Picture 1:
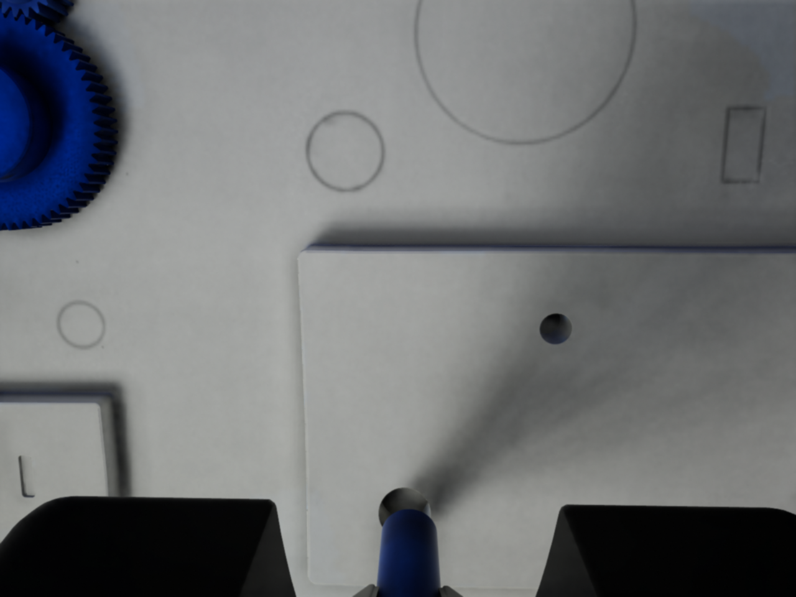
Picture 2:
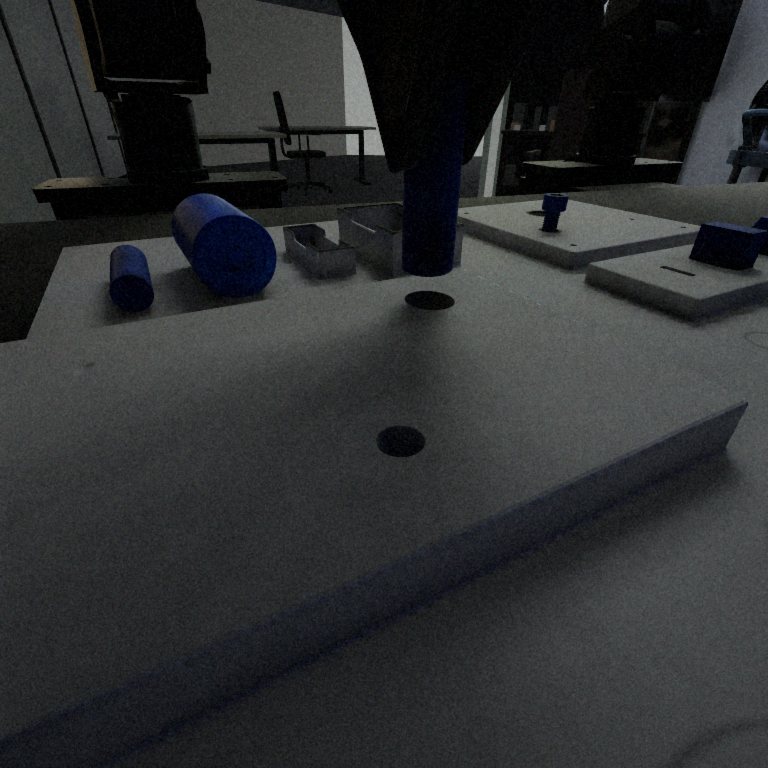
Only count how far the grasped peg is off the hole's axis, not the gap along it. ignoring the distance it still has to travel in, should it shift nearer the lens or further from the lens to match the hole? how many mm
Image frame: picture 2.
further from the lens, 0.8 mm
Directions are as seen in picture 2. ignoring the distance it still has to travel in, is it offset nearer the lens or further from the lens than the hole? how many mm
nearer the lens, 0.8 mm
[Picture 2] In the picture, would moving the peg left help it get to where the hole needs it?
No
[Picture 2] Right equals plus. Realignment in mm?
1.6 mm
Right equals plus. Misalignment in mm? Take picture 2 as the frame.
-1.6 mm
